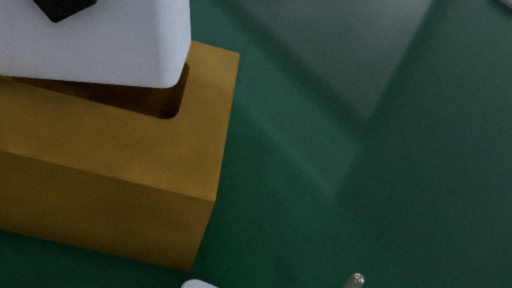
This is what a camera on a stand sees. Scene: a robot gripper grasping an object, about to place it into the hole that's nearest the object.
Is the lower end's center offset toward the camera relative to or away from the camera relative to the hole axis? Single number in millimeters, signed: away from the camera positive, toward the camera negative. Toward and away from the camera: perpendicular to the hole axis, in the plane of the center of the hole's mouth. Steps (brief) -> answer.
Lower end at (95, 57), hole at (93, 66)
Gap along the axis ≈ 7.1 mm
Pushed straight in, it lands at (93, 73)
Its miss has a component of 7.3 px toward the camera
Scale that way ≈ 1.9 px/mm
Offset = 7.3 / 1.9 = 3.8 mm
Final answer: -3.8

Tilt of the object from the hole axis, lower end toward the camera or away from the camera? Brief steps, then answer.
Lower end at (95, 57)
10 mm back along its center line: (90, 30)
If it were straight, that would be at (98, 31)
The difference has a component of 1.4 px away from the camera
At about 1.89 px/mm, that's 1.4 / 1.89 = 0.7 mm
Its upper end leans asin(0.7 / 10) = 4° that way, so its lower end points toward the camera
Final answer: toward

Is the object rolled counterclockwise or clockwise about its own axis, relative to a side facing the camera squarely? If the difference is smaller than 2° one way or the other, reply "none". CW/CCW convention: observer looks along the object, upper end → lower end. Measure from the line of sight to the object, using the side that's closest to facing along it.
clockwise

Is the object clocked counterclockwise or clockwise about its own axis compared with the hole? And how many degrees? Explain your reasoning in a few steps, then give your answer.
Across its lower end, its midline runs from (6, 50) to (185, 64)
Matched to the hole, that would run from (5, 51) to (185, 63)
So it's rolled about 1° clockwise
Final answer: 1° clockwise
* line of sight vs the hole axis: 51°
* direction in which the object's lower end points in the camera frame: [-0.03, 0.75, 0.66]
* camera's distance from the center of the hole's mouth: 21.1 cm
